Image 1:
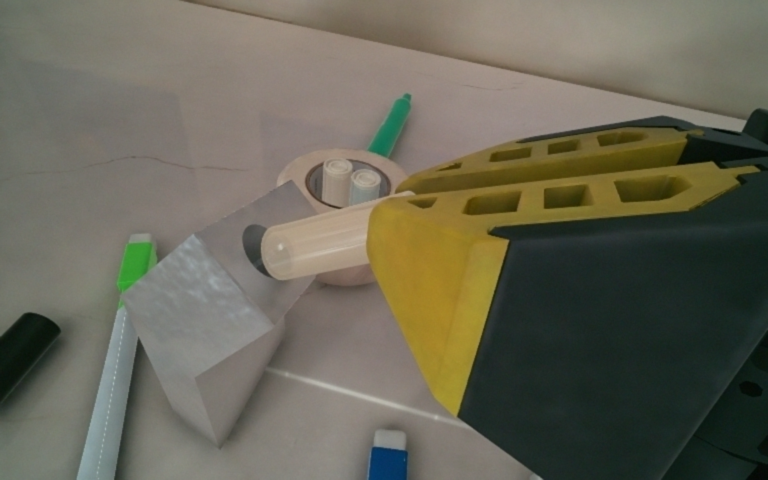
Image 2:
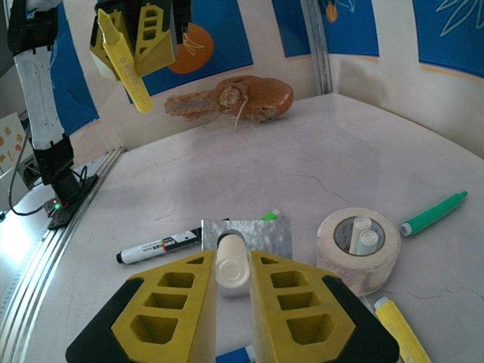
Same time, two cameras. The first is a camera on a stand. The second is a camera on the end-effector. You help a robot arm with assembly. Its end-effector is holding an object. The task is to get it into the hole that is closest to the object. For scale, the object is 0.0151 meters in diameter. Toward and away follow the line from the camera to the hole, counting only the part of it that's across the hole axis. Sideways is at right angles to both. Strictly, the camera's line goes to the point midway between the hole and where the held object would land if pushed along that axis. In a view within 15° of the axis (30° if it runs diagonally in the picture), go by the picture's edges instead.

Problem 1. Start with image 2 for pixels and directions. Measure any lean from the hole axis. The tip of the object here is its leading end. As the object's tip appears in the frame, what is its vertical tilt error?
Tip tilted up
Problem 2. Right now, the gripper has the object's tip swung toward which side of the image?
Right
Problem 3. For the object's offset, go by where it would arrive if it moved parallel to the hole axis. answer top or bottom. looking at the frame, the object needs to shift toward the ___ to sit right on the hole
top
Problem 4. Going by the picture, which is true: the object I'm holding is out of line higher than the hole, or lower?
lower
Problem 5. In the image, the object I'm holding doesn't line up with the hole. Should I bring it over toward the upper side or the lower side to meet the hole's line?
upper
